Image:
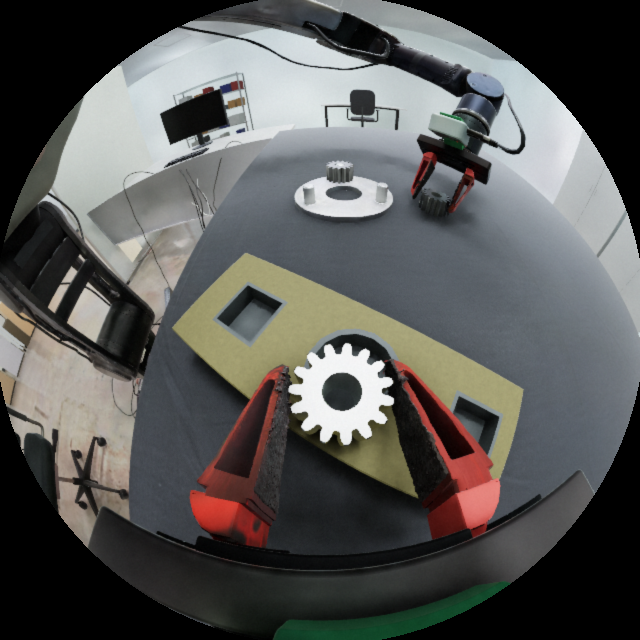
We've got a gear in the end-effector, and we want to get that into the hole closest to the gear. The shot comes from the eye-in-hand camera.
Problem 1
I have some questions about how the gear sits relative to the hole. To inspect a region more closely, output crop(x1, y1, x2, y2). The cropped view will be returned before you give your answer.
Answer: crop(250, 280, 480, 510)
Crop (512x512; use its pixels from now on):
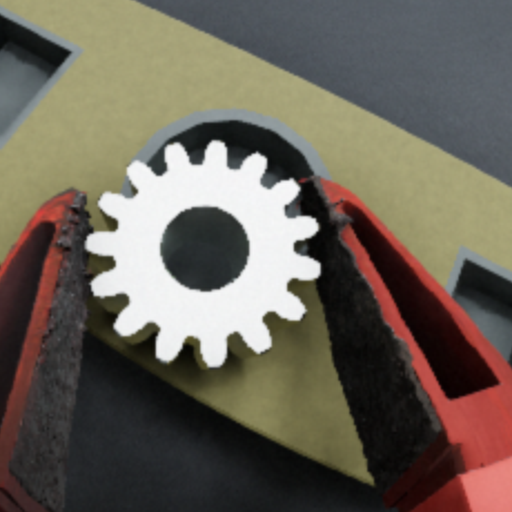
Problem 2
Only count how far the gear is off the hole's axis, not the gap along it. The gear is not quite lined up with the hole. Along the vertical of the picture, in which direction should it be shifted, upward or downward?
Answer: Upward
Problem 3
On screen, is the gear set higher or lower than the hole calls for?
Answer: lower
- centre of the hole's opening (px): (229, 204)
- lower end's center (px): (198, 274)
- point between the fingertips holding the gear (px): (198, 226)
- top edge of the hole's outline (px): (224, 119)
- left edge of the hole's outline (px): (133, 207)
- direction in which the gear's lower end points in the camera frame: [0.03, 0.53, 0.85]
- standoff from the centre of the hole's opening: 0.8 mm
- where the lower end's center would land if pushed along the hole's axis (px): (198, 275)
